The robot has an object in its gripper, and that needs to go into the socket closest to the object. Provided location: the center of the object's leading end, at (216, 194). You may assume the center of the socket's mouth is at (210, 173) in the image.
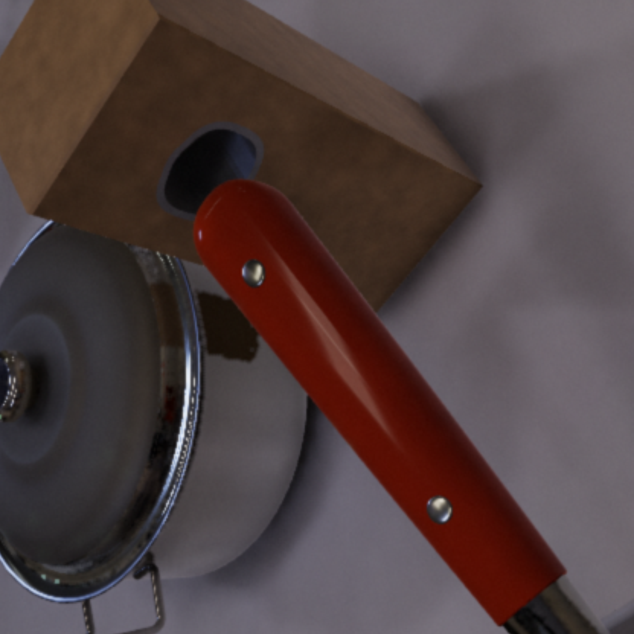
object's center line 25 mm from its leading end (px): (302, 303)
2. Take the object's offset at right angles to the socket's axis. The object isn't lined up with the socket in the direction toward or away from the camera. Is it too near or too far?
Too near
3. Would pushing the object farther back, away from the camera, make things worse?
No
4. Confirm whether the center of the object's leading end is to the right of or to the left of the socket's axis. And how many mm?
1.0 mm left
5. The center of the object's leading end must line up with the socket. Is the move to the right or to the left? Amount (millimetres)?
1.0 mm right
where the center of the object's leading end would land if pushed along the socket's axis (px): (186, 143)
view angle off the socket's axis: 42.2°
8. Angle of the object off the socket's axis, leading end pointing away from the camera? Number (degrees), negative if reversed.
-16.0
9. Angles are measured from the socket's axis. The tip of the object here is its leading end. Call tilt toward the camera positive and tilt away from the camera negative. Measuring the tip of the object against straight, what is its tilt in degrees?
+16.0°
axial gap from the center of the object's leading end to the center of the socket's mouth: 14.3 mm
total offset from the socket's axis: 8.3 mm
